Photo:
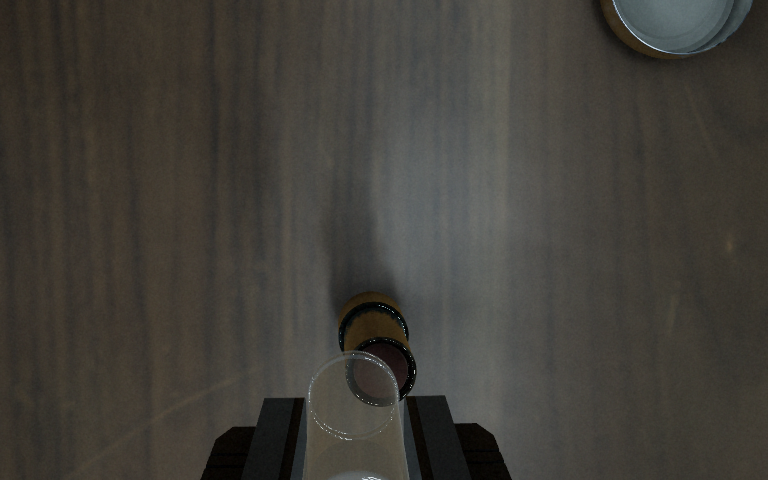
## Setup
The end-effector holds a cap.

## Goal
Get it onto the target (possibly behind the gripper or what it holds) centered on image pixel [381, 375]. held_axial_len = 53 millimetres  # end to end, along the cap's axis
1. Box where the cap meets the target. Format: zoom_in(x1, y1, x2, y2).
zoom_in(290, 310, 450, 470)
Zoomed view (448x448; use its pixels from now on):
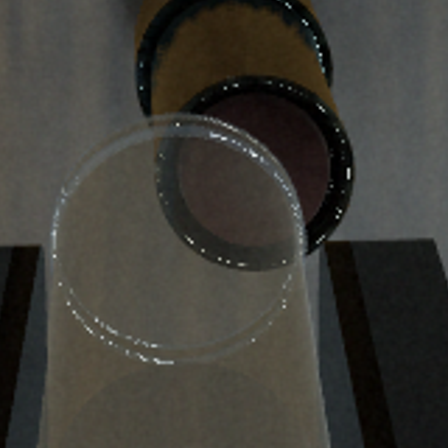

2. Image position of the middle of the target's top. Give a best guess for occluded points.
[257, 183]

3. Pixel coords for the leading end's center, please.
[177, 231]

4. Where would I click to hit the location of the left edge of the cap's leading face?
[51, 233]

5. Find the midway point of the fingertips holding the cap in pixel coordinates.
[186, 443]

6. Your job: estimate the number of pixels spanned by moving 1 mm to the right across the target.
13.5

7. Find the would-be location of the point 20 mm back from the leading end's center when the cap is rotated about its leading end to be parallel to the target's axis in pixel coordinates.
[183, 309]

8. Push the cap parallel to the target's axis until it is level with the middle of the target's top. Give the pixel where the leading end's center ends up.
[176, 216]

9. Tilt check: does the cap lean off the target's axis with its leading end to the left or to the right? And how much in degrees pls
0 deg

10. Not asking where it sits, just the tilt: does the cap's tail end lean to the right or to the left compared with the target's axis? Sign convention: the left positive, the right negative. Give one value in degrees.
0

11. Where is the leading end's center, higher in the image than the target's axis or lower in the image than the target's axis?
Lower

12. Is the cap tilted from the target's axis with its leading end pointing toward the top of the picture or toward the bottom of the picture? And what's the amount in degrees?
7 deg up

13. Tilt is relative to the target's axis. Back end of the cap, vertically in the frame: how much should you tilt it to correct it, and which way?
7°, up
